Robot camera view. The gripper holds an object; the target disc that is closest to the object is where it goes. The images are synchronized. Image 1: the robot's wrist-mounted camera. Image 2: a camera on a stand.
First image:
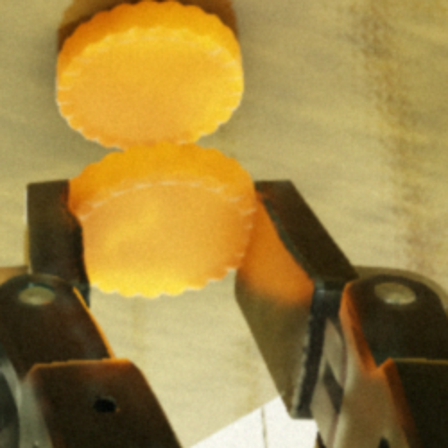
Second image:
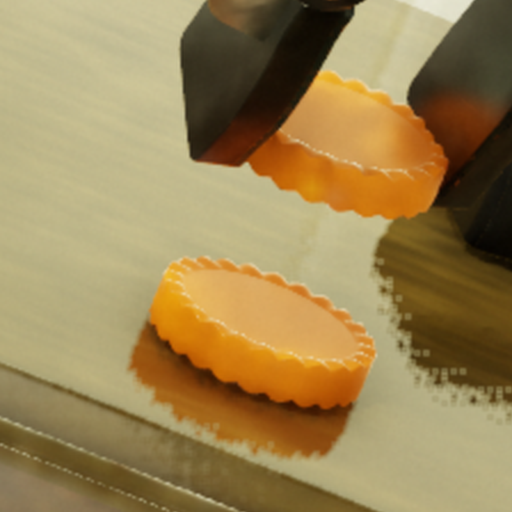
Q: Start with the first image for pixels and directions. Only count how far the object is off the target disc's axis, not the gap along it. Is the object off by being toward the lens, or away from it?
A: Away from the lens, 2 mm.
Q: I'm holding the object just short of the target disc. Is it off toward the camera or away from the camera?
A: It's off away from the camera.
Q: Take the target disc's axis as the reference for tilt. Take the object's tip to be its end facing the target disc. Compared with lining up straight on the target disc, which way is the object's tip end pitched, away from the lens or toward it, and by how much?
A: Away from the lens, 4°
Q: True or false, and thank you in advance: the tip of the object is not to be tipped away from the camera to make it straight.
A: True
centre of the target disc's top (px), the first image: (148, 95)
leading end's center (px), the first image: (154, 207)
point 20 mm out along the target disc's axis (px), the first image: (153, 188)
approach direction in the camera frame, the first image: [0.07, -0.84, 0.54]
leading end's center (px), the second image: (325, 161)
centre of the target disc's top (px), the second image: (272, 309)
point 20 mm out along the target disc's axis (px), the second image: (325, 184)
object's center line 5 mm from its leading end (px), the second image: (337, 129)
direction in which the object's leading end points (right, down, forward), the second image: [-0.35, 0.84, 0.41]
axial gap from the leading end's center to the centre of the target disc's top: 23 mm
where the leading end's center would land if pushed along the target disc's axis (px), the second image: (265, 303)
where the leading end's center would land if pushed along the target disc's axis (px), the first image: (149, 102)
